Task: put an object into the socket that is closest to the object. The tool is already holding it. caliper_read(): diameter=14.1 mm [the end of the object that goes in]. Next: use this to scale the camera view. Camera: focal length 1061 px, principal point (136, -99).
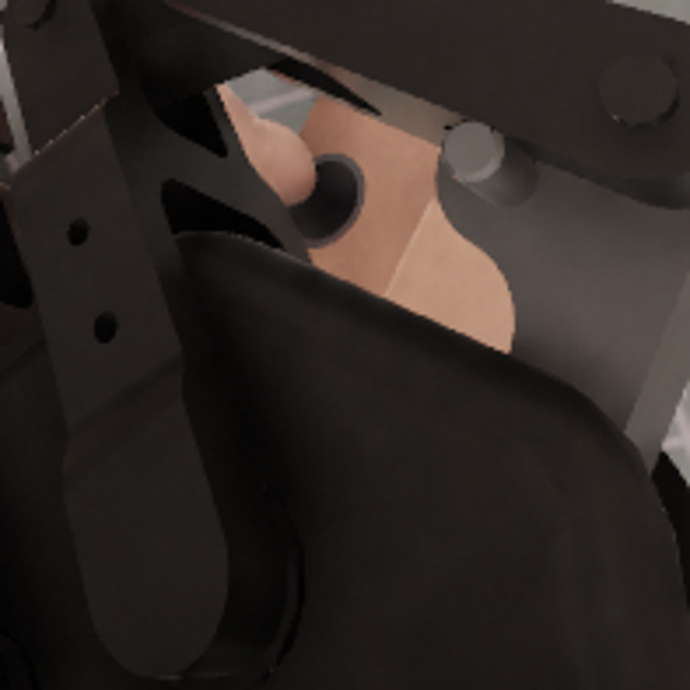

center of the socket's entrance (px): (322, 199)
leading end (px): (303, 188)
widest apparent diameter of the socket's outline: 85 px
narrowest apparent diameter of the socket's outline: 63 px
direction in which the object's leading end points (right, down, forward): [0.66, 0.58, 0.48]
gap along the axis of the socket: 1.6 mm
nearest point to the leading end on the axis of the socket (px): (317, 195)
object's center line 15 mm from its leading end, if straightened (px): (256, 152)
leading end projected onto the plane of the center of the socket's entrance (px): (308, 191)
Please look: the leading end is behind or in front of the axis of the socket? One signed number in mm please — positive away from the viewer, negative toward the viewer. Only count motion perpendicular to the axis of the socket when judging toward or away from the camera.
4.0
